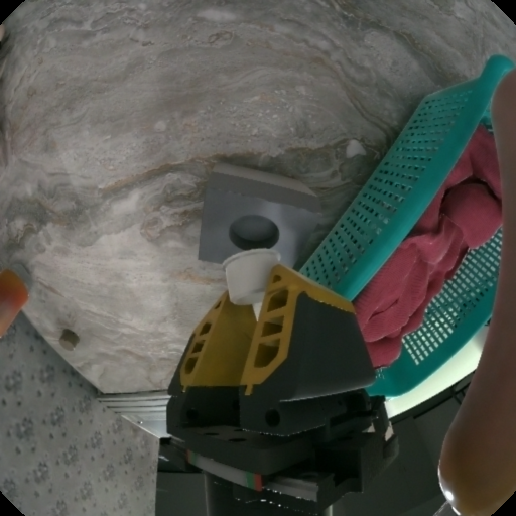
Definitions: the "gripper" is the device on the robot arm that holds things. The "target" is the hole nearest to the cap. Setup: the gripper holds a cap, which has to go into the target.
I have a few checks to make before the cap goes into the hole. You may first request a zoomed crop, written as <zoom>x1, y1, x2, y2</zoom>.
<zoom>120, 130, 340, 350</zoom>
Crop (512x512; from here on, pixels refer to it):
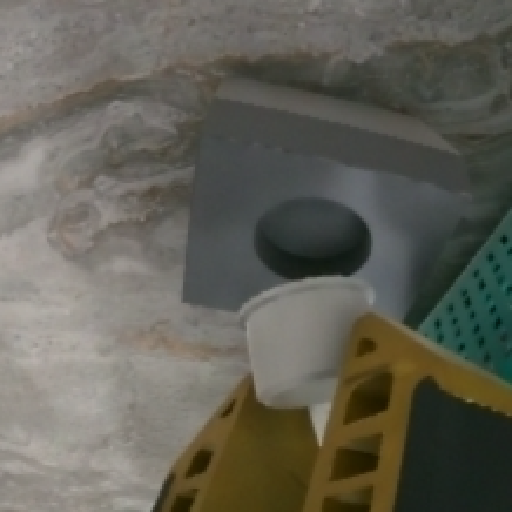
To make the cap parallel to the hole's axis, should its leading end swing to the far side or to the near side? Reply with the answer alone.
far side
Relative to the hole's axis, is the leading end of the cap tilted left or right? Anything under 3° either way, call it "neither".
left
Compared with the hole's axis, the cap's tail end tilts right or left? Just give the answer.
right
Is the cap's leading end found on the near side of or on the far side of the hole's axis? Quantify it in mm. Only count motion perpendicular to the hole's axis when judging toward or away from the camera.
16.6 mm to the near side
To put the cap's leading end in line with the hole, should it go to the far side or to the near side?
far side
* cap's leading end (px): (305, 306)
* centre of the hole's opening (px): (312, 244)
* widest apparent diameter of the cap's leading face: 140 px
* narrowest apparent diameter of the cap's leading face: 49 px
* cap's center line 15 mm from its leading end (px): (318, 367)
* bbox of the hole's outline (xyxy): [253, 197, 372, 284]
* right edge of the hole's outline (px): (372, 248)
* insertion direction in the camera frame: [0.04, -0.75, 0.66]
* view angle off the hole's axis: 43°
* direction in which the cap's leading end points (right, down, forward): [-0.20, -0.91, 0.36]
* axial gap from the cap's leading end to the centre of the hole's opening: 39.0 mm
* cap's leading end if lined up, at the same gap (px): (304, 348)
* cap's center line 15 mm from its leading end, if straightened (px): (301, 359)
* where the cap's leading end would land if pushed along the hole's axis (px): (314, 202)
